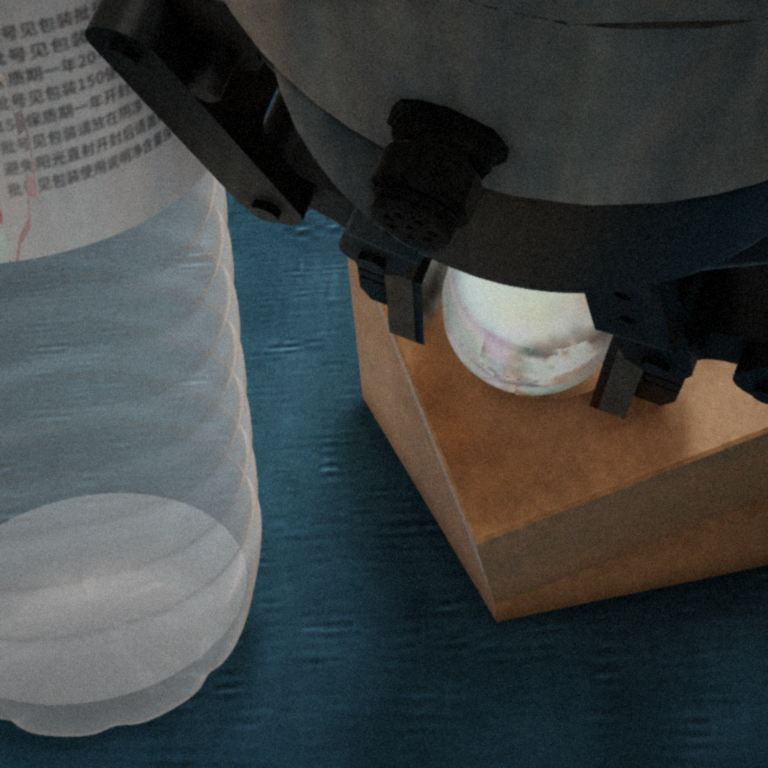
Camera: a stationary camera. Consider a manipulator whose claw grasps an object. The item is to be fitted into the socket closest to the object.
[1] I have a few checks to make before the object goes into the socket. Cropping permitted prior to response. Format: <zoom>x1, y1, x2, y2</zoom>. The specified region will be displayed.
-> <zoom>340, 120, 760, 540</zoom>
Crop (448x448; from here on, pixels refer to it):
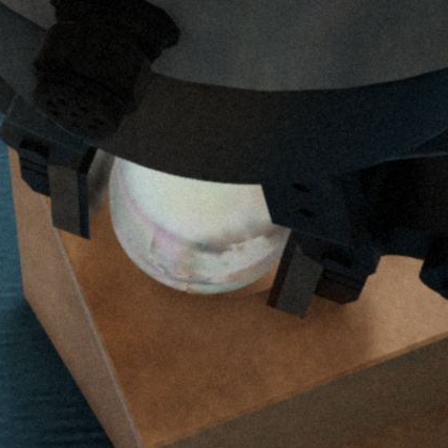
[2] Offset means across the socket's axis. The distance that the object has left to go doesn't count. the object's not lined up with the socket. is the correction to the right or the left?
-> to the right
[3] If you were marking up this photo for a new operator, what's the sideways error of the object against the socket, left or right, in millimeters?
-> Left, 4.0 mm
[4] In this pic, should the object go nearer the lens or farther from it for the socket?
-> Farther
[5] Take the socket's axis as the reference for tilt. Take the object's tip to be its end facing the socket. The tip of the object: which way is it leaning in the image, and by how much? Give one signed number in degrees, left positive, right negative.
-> 10.7°
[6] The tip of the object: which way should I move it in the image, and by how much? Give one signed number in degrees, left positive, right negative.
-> -10.7°
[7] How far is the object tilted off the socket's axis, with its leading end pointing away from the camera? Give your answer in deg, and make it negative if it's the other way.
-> +2.8
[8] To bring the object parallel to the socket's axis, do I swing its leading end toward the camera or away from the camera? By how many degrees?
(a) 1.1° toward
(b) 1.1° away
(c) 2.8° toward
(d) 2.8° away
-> c
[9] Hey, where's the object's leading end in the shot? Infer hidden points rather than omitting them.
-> (201, 207)
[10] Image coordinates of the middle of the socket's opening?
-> (223, 197)
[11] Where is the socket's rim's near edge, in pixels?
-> (243, 296)
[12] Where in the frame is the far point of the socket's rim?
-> (205, 101)
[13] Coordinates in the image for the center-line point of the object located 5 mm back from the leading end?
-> (205, 195)
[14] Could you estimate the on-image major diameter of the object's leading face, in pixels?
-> 187 px
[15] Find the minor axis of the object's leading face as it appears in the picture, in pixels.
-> 169 px
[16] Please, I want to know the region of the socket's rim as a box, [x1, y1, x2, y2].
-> [116, 100, 333, 297]
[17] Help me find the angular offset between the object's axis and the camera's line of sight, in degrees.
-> 25.4°
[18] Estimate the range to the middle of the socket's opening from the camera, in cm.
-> 39.6 cm
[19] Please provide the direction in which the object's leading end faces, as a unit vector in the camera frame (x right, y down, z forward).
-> [-0.04, 0.39, 0.92]
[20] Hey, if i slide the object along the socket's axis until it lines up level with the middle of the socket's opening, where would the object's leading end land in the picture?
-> (208, 242)
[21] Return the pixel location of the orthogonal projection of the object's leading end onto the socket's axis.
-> (217, 161)
